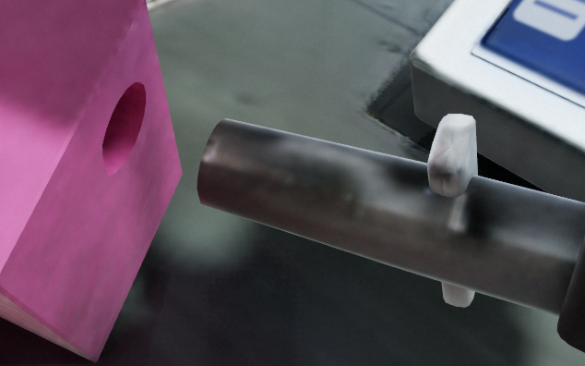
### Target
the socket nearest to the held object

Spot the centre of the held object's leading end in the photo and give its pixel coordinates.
(214, 161)
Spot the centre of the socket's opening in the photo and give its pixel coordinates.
(124, 129)
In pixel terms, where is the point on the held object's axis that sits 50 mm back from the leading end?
(531, 248)
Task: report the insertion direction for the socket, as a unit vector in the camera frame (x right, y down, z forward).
[-0.89, -0.32, 0.32]
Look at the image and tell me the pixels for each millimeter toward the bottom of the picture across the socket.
5.4
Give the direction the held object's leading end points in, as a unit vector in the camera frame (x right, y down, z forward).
[-0.86, -0.23, 0.46]
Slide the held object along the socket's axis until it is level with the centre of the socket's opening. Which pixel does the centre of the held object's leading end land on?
(123, 129)
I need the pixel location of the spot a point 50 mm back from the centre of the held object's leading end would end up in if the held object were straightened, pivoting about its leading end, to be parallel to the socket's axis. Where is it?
(515, 268)
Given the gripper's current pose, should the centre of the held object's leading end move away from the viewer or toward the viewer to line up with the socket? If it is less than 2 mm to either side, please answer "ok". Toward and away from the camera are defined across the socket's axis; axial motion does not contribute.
ok
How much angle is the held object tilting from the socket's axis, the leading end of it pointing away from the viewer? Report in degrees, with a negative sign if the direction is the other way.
+9
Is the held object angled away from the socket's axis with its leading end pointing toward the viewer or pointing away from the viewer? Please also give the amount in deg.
away, 9 degrees
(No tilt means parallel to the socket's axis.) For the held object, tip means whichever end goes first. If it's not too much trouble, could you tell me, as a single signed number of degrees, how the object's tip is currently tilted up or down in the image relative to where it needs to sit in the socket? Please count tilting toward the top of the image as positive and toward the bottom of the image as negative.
-4°
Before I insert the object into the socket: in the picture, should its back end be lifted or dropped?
Dropped
